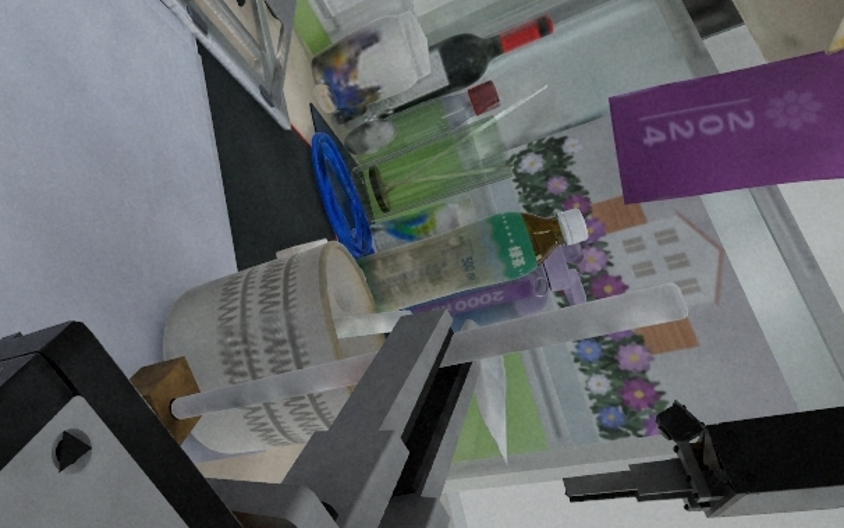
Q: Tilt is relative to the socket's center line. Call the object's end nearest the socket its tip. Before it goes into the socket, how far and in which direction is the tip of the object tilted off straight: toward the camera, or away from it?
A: 13° away from the camera
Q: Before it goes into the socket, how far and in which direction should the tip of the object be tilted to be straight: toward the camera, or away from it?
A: 13° toward the camera
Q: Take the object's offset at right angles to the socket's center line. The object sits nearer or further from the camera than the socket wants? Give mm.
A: Nearer, 3 mm.
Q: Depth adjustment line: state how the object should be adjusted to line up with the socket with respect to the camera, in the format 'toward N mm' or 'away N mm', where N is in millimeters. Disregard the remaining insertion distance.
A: away 3 mm
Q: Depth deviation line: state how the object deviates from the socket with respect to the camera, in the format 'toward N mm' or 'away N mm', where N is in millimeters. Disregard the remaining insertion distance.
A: toward 3 mm
